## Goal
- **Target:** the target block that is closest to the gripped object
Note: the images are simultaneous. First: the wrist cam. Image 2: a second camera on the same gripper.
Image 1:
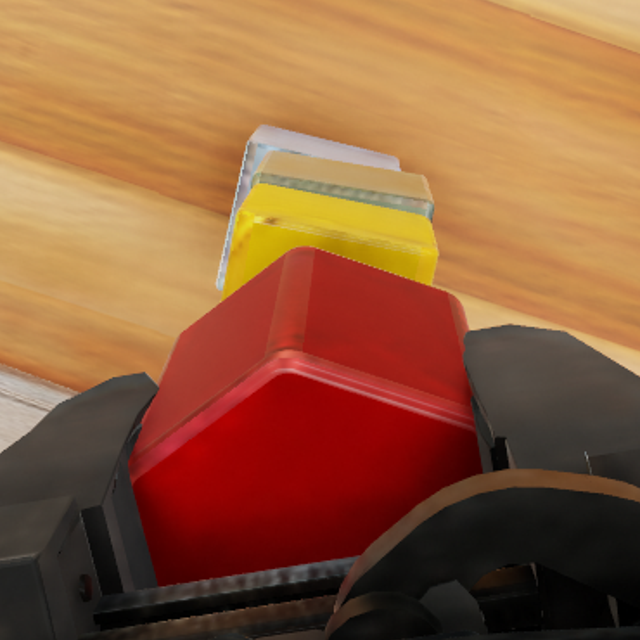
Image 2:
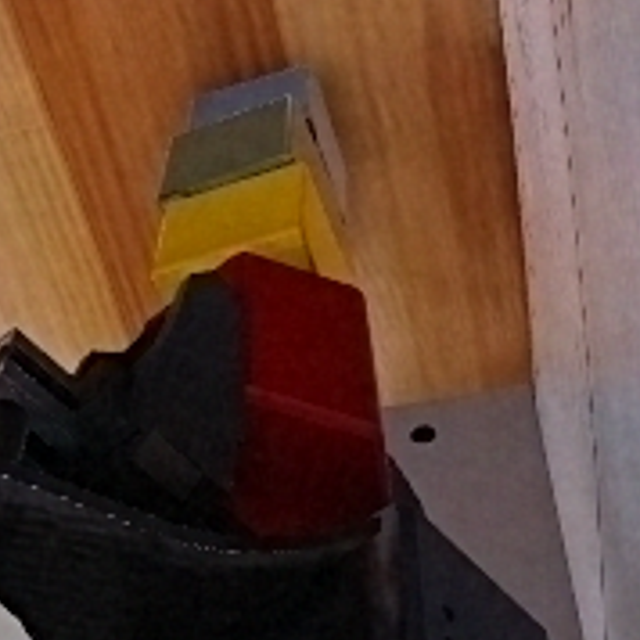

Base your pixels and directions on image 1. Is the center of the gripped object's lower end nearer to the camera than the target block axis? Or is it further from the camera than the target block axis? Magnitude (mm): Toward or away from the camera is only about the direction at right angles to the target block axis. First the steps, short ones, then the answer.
Image 1: leading end at (329, 398), target block at (317, 331)
Image 2: leading end at (262, 355), target block at (253, 319)
Let g be the gap along the axis, d the offset away from image 1's camera, and s the offset to the right in image 1
s ≈ 2.8 mm
In image 1 it looks 8.4 mm out along the axis: 0.27 g + 0.96 d - 0.03 s = 8.4
In image 2 it looks 6.2 mm out along the axis: 0.56 g - 0.4 d - 0.73 s = 6.2
Solving: g = 17.5 mm, d = 3.9 mm
Answer: 3.9 mm further
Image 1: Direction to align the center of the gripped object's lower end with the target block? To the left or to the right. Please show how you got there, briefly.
Leading end at (329, 398), target block at (317, 331)
Gap along the axis ≈ 17.5 mm
Pushed straight on, it lands at (333, 359)
Its miss has a component of 19.3 px to the right
Scale that way ≈ 6.99 px/mm
Offset = 19.3 / 6.99 = 2.8 mm
Answer: left
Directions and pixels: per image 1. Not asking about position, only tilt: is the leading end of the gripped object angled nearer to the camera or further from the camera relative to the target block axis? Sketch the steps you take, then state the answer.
Leading end at (329, 398)
30 mm back along its center line: (324, 502)
If it were straight, that would be at (320, 487)
The difference has a component of 15.0 px further from the camera
At about 8.69 px/mm, that's 15.0 / 8.69 = 1.7 mm
Its rear end leans asin(1.7 / 30) = 3° that way, so its leading end points nearer to the camera
Answer: nearer
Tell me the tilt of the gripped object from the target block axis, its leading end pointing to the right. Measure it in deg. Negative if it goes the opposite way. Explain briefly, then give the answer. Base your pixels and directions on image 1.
Leading end at (329, 398)
30 mm back along its center line: (324, 502)
If it were straight, that would be at (320, 487)
The difference has a component of 5.1 px to the right
At about 9.36 px/mm, that's 5.1 / 9.36 = 0.5 mm
Its rear end leans asin(0.5 / 30) = 1° that way, so its leading end points to the left
Answer: -1
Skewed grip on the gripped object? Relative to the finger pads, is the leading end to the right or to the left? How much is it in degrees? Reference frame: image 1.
1° right
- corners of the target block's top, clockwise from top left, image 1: (238, 209), (438, 250), (393, 447), (202, 408)
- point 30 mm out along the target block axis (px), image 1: (307, 397)
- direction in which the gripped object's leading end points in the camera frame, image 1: [0.03, -0.32, 0.95]
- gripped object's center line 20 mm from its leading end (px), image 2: (263, 423)
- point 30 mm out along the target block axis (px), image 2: (245, 418)
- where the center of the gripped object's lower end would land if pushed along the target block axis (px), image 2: (266, 300)
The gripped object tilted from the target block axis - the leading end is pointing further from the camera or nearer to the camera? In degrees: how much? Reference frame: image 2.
2° further
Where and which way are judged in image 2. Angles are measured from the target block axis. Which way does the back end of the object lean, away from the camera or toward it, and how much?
Toward the camera, 2 degrees.
